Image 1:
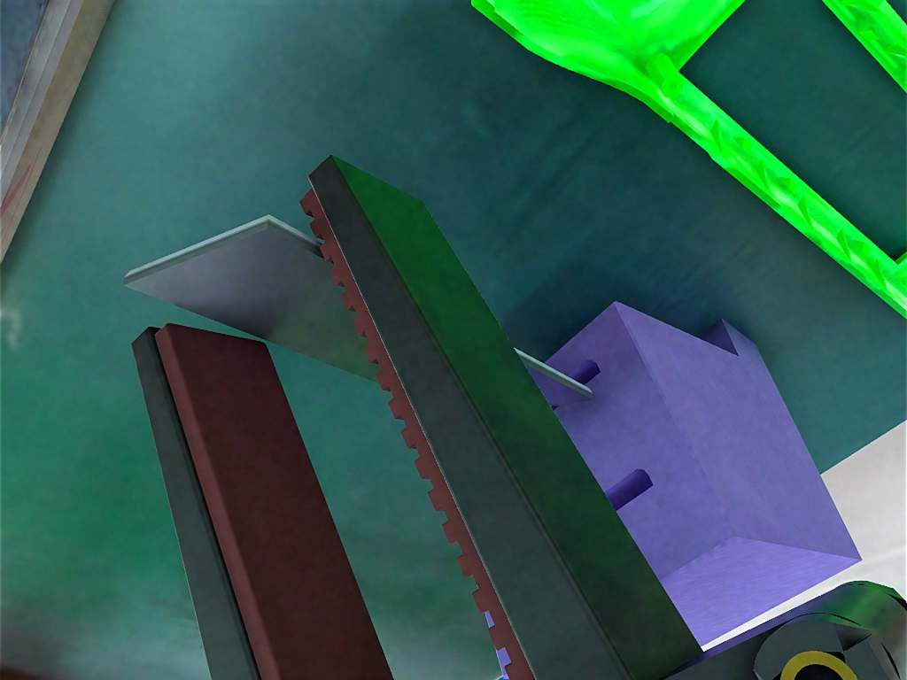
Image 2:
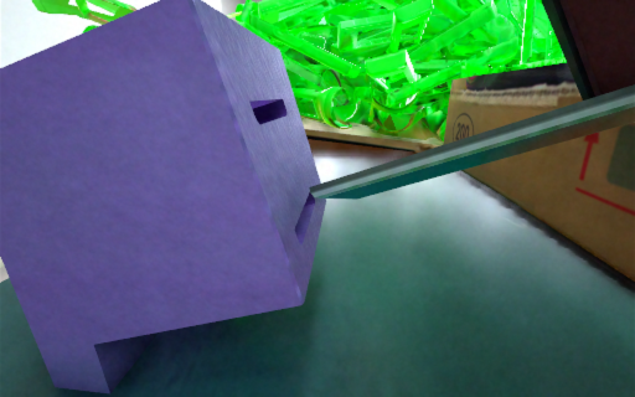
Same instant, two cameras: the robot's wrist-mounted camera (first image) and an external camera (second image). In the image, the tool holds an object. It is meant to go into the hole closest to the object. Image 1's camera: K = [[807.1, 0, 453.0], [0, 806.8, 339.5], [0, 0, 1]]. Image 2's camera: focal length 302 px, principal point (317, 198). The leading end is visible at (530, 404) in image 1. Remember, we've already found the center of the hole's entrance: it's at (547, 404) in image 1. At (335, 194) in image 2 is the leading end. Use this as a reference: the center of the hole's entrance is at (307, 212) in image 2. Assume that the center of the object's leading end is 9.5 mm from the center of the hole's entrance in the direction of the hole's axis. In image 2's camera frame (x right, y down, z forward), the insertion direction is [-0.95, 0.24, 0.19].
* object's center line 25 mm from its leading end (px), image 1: (468, 375)
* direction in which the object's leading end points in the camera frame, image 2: [-0.88, 0.26, 0.39]
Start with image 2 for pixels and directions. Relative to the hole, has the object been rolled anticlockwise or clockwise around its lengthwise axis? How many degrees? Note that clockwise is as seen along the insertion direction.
23 deg clockwise
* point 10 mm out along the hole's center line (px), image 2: (340, 204)
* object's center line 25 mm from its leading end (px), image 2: (430, 167)
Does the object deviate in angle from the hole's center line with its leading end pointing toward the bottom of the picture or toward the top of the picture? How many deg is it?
2 deg down
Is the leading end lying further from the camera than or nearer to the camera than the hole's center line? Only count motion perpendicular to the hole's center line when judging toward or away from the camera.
nearer
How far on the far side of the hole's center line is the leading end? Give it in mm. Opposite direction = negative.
-3
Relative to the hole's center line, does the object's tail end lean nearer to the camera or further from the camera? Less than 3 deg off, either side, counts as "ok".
nearer
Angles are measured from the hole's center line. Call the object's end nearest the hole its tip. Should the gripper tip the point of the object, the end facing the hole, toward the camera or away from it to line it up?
Toward the camera
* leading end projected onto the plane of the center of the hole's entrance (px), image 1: (558, 412)
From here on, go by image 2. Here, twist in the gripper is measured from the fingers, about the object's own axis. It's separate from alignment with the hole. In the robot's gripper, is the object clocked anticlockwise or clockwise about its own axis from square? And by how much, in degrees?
23 deg clockwise
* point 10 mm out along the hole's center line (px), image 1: (518, 395)
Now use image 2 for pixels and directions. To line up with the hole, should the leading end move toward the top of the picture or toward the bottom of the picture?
down
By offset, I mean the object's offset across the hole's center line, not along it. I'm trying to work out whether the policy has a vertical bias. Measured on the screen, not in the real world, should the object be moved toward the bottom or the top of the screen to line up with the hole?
Bottom
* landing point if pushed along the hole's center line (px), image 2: (302, 203)
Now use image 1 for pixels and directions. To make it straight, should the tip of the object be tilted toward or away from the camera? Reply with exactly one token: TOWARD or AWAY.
TOWARD
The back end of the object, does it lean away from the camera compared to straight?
No
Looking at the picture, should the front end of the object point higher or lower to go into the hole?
higher
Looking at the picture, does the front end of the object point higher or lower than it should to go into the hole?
lower
